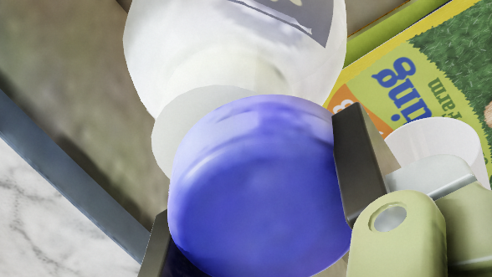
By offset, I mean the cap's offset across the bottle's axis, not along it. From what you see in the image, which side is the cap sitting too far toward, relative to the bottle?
The right
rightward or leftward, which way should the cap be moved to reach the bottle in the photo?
leftward
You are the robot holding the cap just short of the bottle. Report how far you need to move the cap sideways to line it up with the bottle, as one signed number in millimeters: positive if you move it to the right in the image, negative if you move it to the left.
-10 mm
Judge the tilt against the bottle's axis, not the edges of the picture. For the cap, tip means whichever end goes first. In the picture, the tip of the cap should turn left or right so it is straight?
right
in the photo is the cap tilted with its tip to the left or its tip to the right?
left
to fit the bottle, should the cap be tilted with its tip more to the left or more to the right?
right
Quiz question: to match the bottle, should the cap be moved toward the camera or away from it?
Away from it
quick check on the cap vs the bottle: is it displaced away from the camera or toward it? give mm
toward the camera, 8 mm
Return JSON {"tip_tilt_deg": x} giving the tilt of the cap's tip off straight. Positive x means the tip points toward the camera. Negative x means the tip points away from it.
{"tip_tilt_deg": -2.6}
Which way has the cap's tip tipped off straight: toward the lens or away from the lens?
Away from the lens, by 2.6°.
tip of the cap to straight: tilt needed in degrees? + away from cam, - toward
-2.6°
